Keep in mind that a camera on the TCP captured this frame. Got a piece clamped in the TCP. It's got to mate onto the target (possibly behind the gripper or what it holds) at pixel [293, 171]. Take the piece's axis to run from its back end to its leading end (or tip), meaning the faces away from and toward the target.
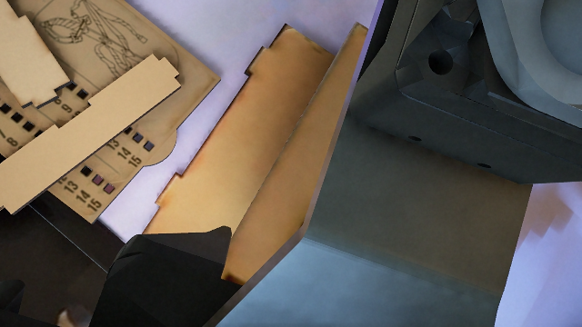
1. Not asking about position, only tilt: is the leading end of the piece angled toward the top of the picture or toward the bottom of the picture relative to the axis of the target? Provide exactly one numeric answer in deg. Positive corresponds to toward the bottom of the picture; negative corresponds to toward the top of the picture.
4.9
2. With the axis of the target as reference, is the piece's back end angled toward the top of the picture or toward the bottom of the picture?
Up
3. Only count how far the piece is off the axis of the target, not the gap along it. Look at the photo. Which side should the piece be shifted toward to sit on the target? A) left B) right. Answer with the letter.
A
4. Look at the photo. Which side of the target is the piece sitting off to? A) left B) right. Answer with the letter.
B
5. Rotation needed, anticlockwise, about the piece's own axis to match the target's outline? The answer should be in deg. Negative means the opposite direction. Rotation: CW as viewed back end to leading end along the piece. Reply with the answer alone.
-1.4
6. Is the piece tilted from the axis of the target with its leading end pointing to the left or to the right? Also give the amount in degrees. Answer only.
Left, 1.2 degrees
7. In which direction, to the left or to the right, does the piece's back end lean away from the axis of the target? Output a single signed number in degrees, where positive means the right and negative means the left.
1.2
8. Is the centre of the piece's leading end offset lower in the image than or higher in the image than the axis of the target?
Higher
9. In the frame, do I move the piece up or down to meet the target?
down
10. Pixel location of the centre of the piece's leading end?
[311, 155]
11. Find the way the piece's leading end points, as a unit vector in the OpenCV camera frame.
[-0.23, 0.28, 0.93]
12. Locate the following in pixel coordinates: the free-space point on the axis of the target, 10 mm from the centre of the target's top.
[298, 166]
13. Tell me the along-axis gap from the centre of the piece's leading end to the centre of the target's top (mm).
23.0 mm
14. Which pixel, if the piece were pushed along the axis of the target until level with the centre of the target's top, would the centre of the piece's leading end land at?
[299, 166]
